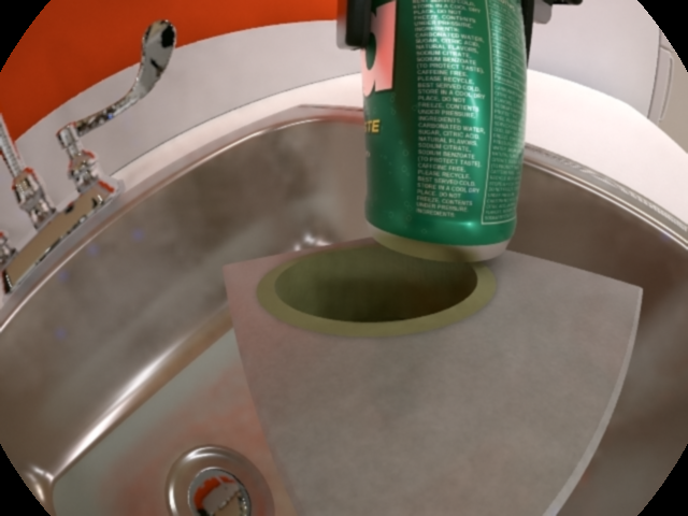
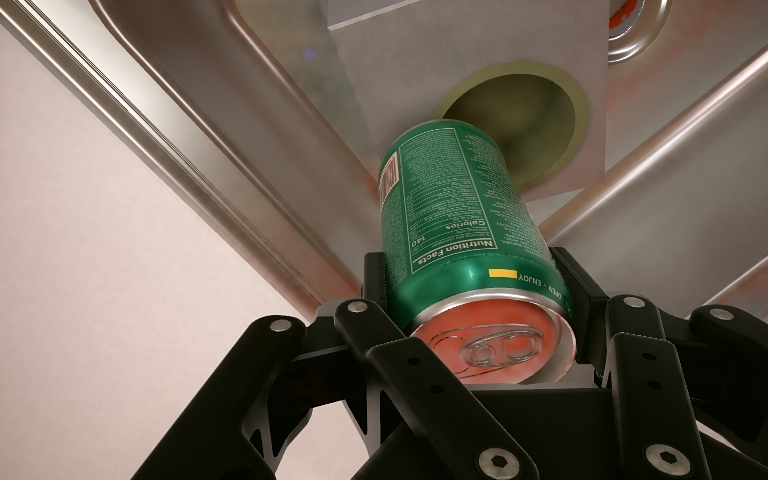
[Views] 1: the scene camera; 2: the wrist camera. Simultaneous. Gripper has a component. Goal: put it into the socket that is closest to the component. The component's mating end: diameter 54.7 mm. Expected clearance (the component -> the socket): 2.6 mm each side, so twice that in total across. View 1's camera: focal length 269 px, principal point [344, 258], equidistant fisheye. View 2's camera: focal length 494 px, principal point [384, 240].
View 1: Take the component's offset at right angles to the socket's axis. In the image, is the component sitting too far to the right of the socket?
Yes
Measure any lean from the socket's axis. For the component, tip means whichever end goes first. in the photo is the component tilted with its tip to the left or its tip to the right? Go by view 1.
left
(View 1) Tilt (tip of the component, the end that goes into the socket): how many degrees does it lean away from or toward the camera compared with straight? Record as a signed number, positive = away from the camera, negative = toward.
8°
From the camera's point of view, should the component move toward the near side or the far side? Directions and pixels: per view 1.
Toward the near side.
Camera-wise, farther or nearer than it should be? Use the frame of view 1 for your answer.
Farther
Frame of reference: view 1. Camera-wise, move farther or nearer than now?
Nearer
